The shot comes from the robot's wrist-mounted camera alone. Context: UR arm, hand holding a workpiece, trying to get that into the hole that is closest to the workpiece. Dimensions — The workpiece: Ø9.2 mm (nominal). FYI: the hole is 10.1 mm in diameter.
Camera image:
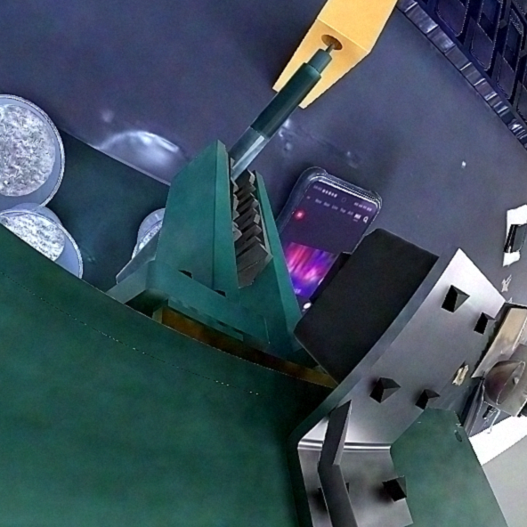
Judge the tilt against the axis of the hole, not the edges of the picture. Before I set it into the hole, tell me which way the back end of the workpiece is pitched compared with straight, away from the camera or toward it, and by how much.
Away from the camera by 7°
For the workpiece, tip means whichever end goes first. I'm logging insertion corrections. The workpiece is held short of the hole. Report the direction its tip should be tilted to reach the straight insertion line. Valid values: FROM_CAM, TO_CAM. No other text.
FROM_CAM
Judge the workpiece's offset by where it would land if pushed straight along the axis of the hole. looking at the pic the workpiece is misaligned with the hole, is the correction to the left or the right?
to the left
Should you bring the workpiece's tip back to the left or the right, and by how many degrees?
The left, 7°
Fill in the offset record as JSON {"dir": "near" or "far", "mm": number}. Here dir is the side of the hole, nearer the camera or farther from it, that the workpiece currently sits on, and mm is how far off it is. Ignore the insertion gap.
{"dir": "near", "mm": 9.7}
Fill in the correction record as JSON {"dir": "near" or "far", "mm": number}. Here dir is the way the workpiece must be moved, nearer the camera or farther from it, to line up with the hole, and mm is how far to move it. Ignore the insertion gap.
{"dir": "far", "mm": 9.7}
